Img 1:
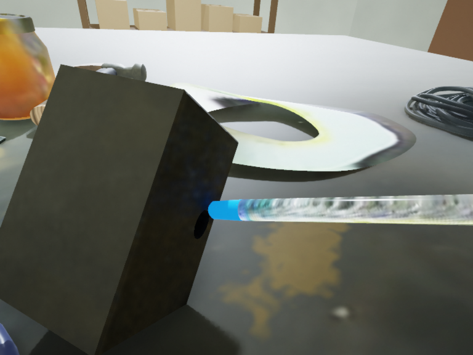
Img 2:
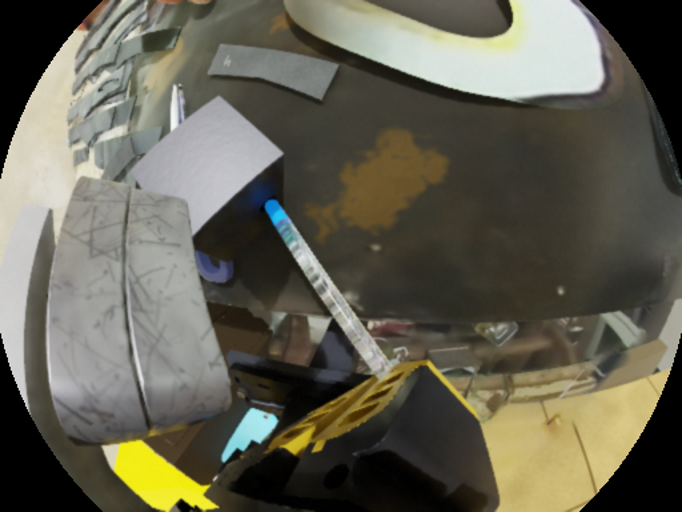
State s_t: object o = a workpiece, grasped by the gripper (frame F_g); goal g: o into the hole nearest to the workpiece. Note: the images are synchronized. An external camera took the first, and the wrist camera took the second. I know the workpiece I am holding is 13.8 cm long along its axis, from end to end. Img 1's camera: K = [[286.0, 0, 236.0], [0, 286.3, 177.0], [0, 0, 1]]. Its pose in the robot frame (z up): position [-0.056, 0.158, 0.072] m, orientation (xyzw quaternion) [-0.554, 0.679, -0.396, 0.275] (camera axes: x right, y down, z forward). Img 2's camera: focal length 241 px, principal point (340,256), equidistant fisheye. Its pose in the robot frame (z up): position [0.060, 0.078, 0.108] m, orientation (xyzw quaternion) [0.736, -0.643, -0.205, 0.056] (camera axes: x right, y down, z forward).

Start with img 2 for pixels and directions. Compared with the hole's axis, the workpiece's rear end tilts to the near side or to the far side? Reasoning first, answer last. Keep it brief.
If it were straight, the workpiece would be seen about 74° from end-on
It's seen about 55° from end-on
Its rear end leans 74 - 55 = 19° to the near side, so its leading end points to the far side
=> near side
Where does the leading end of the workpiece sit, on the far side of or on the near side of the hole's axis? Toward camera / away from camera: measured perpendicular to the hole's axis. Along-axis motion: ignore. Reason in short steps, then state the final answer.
Img 2: leading end at (269,202), hole at (268,203)
Img 1: leading end at (211,210), hole at (201,224)
Let g be the gap along the axis, d the offset away from img 2's camera, and s the offset downward in img 2
s ≈ -1.0 mm
In img 2 it looks 0.2 mm out along the axis: 0.96 g + 0.28 d = 0.2
In img 1 it looks -6.9 mm across the axis (down is positive): 0.95 d + 0.32 s = -6.9
Solving: g = 2.2 mm, d = -6.9 mm
=> near side
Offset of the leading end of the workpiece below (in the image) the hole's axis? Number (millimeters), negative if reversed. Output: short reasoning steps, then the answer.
Leading end at (269,202), hole at (268,203)
Gap along the axis ≈ 2.2 mm
Pushed straight in, it lands at (266,200)
Its miss has a component of 1.9 px toward the top of the picture
Scale that way ≈ 1.83 px/mm
Offset = 1.9 / 1.83 = 1.0 mm
=> -1.0
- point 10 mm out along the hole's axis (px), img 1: (223,232)
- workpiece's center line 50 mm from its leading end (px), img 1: (335,210)
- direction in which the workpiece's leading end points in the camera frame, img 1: [-0.87, 0.06, 0.50]
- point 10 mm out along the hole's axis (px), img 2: (280,216)
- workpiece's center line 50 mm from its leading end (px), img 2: (320,279)
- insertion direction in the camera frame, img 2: [-0.71, -0.70, -0.09]
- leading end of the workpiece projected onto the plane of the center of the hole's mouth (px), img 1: (206,208)
